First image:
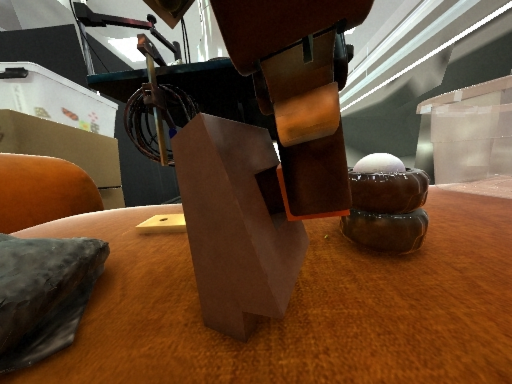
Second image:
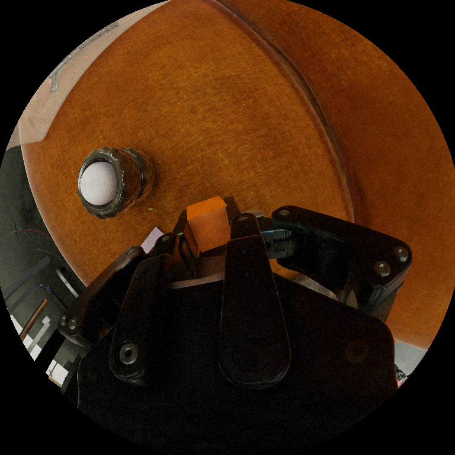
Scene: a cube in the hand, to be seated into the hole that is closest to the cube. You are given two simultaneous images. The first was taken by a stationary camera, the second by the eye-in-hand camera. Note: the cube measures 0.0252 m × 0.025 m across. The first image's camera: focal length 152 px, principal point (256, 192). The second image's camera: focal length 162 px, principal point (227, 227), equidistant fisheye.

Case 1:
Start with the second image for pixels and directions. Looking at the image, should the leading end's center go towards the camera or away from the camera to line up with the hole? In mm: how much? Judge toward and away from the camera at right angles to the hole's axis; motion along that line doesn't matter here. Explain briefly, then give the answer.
The second image: leading end at (215, 237), hole at (215, 241)
The first image: leading end at (284, 187), hole at (276, 193)
Let g be the gap along the axis, d the offset away from the second image's camera, and s the offset to the right in the second image
s ≈ 0.3 mm
In the second image it looks 3.0 mm out along the axis: 0.74 g + 0.67 d = 3.0
In the first image it looks -1.8 mm across the axis (down is positive): 0.99 d + 0.15 s = -1.8
Solving: g = 5.7 mm, d = -1.9 mm
Answer: away, 1.9 mm

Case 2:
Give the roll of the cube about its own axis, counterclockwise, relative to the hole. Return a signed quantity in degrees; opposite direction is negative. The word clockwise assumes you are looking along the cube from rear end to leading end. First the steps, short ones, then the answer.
Across its leading end, its midline runs from (199, 243) to (231, 231)
Matched to the hole, that would run from (199, 241) to (232, 233)
So it's rolled about 10° counterclockwise
Answer: 10

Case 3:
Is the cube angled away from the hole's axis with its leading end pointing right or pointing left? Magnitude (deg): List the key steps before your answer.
Leading end at (215, 237)
20 mm back along its center line: (207, 213)
If it were straight, that would be at (213, 214)
The difference has a component of 6.3 px left
At about 1.52 px/mm, that's 6.3 / 1.52 = 4.1 mm
Its rear end leans asin(4.1 / 20) = 12° that way, so its leading end points right
Answer: right, 12°

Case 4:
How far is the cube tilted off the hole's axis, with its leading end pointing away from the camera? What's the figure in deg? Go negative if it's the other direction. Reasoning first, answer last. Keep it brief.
Leading end at (215, 237)
20 mm back along its center line: (207, 213)
If it were straight, that would be at (213, 214)
The difference has a component of 2.8 px away from the camera
At about 0.81 px/mm, that's 2.8 / 0.81 = 3.5 mm
Its rear end leans asin(3.5 / 20) = 10° that way, so its leading end points towards the camera
Answer: -10
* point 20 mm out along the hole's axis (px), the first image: (313, 181)
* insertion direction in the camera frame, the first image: [-0.80, 0.28, 0.54]
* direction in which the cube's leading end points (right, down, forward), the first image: [-0.93, 0.16, 0.33]
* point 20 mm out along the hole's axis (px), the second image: (213, 219)
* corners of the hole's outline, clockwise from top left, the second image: (197, 231), (232, 228), (237, 254), (195, 257)
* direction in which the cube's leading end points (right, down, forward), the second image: [0.25, 0.85, 0.47]
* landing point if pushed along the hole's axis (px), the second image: (216, 243)
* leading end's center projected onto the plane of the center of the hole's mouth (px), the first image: (274, 190)

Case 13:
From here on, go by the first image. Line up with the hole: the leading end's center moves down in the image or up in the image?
down

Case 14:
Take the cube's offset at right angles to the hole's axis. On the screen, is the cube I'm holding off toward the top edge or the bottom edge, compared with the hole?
top

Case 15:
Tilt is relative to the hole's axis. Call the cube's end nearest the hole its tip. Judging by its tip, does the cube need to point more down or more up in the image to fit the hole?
down

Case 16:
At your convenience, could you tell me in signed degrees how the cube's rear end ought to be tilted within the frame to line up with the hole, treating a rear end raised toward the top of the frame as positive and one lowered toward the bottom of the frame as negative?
+8°
